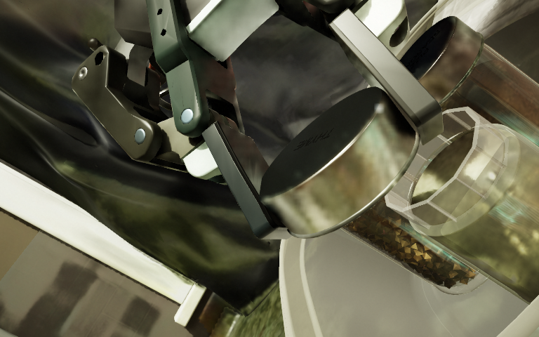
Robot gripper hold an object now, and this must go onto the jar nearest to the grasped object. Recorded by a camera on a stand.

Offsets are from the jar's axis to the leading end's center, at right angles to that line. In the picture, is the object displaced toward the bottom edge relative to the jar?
Yes
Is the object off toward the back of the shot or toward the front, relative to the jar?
Toward the front
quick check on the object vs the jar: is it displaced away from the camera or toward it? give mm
toward the camera, 10 mm
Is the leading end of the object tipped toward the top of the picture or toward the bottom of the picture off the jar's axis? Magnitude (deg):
down, 14.6°
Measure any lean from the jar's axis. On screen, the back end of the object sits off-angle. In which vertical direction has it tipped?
Up
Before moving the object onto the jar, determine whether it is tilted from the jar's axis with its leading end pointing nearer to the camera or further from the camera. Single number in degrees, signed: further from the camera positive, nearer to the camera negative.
2.6
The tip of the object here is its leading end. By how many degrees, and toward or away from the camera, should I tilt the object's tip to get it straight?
2.6 degrees, toward the camera.
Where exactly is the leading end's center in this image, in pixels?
(346, 177)
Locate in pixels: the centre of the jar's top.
(425, 158)
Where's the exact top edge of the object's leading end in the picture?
(410, 122)
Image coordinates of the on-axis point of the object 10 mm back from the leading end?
(323, 151)
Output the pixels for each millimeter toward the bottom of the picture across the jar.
3.4
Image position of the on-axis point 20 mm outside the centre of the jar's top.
(373, 123)
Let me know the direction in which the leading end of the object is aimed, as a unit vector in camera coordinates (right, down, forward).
[0.68, 0.70, 0.22]
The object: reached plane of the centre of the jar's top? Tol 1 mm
no
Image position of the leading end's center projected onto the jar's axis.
(371, 122)
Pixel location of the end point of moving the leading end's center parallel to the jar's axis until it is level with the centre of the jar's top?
(404, 214)
